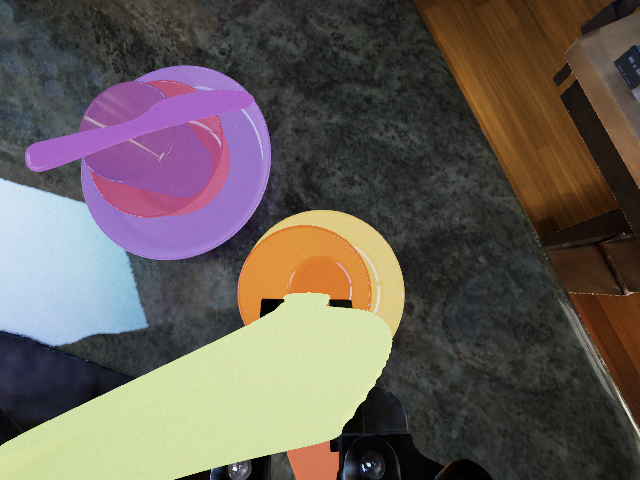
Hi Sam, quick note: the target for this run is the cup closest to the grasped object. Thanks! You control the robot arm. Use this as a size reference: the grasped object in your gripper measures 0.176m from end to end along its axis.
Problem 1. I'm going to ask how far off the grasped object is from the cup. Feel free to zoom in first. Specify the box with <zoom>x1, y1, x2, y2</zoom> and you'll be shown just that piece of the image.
<zoom>140, 180, 440, 480</zoom>
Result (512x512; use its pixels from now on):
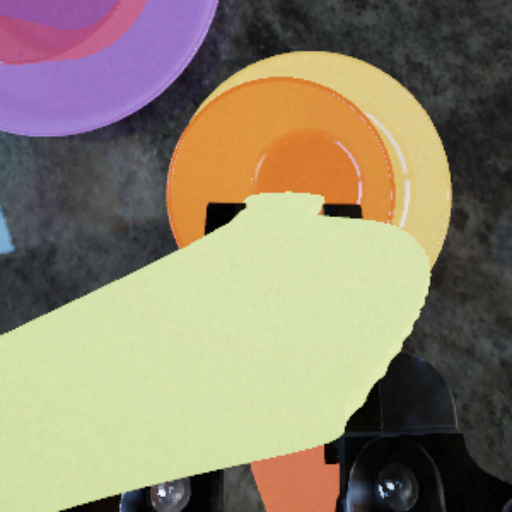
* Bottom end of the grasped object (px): (288, 197)
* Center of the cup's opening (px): (277, 191)
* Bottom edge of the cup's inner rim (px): (277, 307)
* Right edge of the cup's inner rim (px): (390, 192)
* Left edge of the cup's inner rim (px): (170, 191)
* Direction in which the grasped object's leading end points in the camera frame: [-0.01, 0.13, 0.99]
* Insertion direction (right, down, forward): [0.12, 0.13, 0.98]
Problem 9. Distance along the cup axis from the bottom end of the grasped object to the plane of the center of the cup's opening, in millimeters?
Hard to tell from nearly end-on: probably 0 to 14 mm. A look from the side would help.
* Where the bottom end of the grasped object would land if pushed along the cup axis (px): (291, 196)
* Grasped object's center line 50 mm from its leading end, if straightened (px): (254, 205)
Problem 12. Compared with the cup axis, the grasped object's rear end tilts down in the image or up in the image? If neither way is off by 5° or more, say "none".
none
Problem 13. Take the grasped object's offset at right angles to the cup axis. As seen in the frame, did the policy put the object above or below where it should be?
Below
